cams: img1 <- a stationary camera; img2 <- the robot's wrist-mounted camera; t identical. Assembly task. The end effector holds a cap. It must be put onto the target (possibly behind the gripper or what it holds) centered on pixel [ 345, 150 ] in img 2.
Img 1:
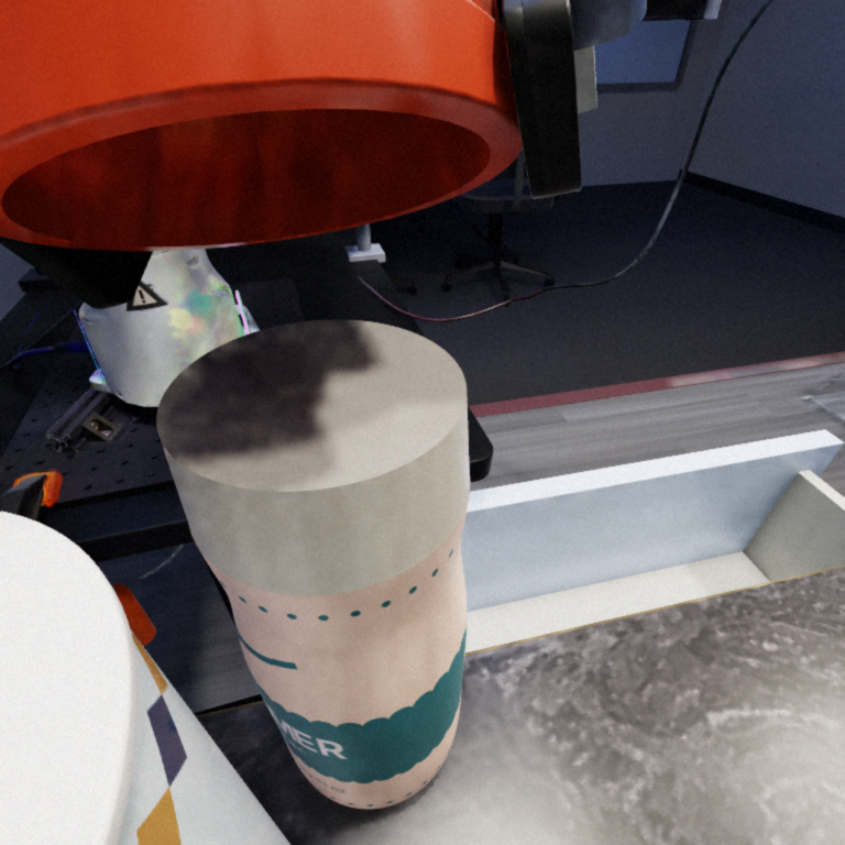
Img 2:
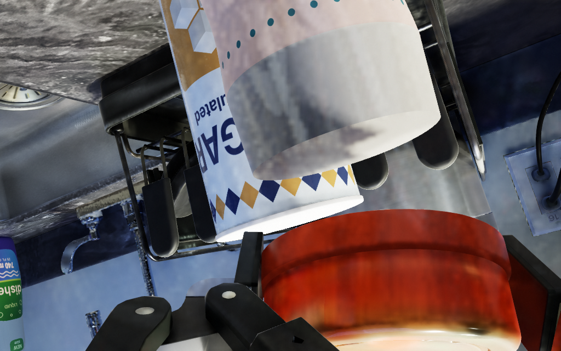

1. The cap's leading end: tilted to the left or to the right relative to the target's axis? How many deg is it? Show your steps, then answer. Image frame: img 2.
Leading end at (377, 260)
20 mm back along its center line: (385, 323)
If it were straight, that would be at (396, 322)
The difference has a component of 11.1 px to the left
At about 3.28 px/mm, that's 11.1 / 3.28 = 3.4 mm
Its back end leans asin(3.4 / 20) = 10° that way, so its leading end points to the right
So: 10 deg right
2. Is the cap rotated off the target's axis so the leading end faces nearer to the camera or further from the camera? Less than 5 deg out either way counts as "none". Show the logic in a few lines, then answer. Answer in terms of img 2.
If it were straight, the cap would be seen about 93° from end-on
It's seen about 69° from end-on
Its back end leans 93 - 69 = 24° nearer to the camera, so its leading end points further from the camera
So: Further
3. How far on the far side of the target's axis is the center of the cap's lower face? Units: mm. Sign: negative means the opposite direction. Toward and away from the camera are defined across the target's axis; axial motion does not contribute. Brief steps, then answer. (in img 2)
Img 2: leading end at (377, 260), target at (345, 150)
Img 1: leading end at (275, 202), target at (317, 383)
Let g be the gap along the axis, d the offset away from img 2's camera, and s the offset to the right in img 2
s ≈ -0.4 mm
In img 2 it looks 36.7 mm out along the axis: 0.98 g + 0.18 d = 36.7
In img 1 it looks 28.4 mm out along the axis: 0.84 g - 0.52 d - 0.15 s = 28.4
Solving: g = 36.6 mm, d = 4.6 mm
So: 4.6
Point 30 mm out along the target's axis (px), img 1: (292, 236)
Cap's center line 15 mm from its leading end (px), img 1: (250, 93)
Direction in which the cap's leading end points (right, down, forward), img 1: [0.17, 0.96, 0.24]
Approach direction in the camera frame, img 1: [0.01, 0.79, 0.62]
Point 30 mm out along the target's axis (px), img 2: (372, 240)
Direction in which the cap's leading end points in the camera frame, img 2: [-0.01, -0.86, 0.52]
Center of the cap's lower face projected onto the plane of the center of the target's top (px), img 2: (345, 153)
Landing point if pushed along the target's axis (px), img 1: (311, 396)
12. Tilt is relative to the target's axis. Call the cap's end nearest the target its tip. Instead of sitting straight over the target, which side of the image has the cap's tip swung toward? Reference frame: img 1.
Right
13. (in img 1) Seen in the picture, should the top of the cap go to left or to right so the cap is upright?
right
